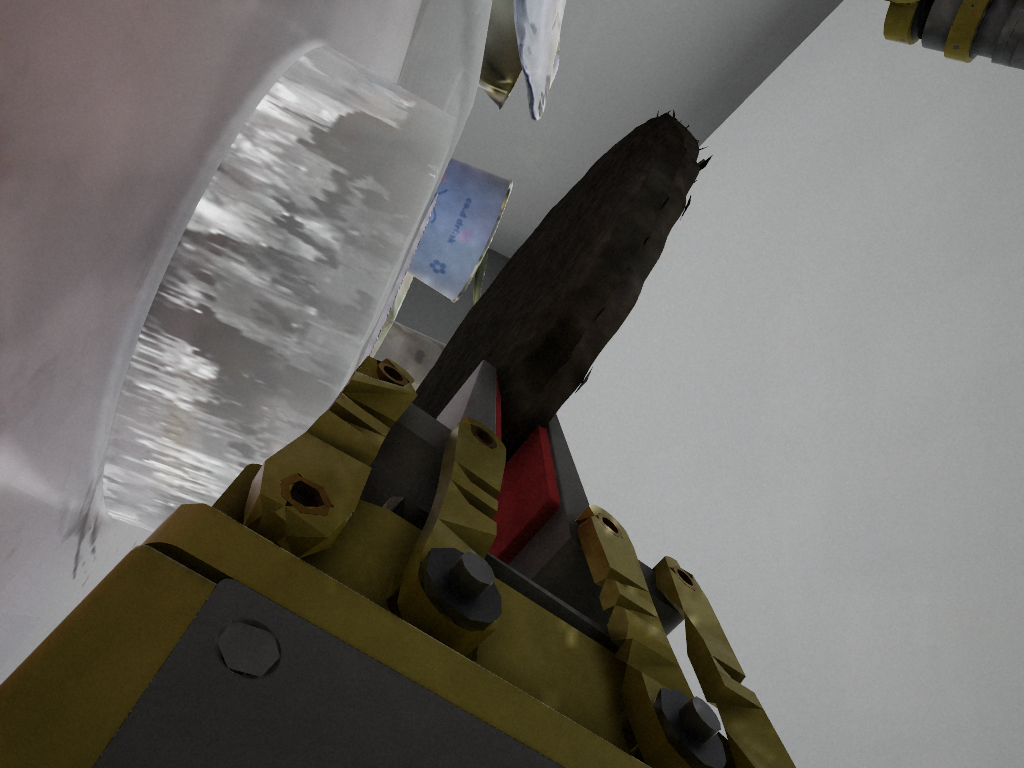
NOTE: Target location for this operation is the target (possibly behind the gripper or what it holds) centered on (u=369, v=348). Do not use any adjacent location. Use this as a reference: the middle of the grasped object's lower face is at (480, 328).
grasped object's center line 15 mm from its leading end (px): (508, 350)
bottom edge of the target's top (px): (302, 499)
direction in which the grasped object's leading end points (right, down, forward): [-0.79, -0.57, -0.22]
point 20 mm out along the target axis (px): (414, 368)
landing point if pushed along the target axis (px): (395, 289)
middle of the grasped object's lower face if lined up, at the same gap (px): (452, 384)
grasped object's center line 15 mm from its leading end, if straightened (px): (512, 343)

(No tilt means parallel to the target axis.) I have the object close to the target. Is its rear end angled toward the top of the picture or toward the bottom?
Bottom

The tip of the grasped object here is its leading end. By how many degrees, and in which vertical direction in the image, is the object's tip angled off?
12° up

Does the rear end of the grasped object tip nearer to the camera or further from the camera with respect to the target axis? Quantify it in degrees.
nearer, 1 deg
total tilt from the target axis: 12 deg
